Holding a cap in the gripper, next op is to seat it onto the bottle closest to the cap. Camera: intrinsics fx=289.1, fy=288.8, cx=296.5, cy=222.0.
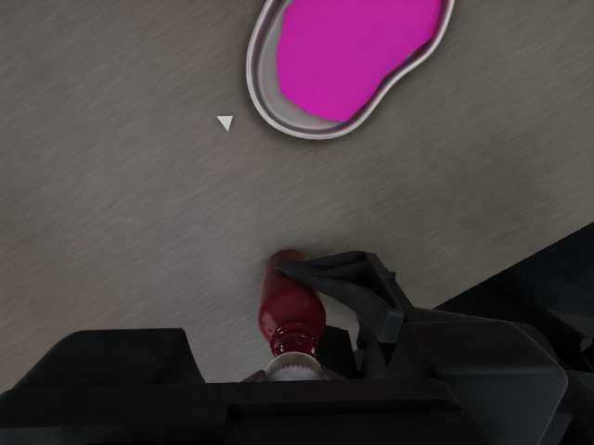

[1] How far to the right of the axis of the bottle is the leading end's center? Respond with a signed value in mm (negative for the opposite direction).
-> -1.7
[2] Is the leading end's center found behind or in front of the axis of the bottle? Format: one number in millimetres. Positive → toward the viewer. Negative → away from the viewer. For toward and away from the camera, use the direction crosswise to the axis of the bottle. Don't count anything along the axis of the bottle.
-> 16.0
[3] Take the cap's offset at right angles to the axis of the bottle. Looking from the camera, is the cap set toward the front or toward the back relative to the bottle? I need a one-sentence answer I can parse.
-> It is set toward the front.
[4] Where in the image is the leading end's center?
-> (293, 376)
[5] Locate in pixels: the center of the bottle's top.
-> (295, 365)
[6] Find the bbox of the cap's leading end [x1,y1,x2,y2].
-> [264, 351, 322, 400]
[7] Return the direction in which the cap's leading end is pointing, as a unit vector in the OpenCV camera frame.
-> [-0.04, -0.23, 0.97]
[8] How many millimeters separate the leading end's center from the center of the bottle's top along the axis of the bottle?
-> 25.4 mm
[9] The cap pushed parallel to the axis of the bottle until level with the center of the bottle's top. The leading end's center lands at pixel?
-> (291, 343)
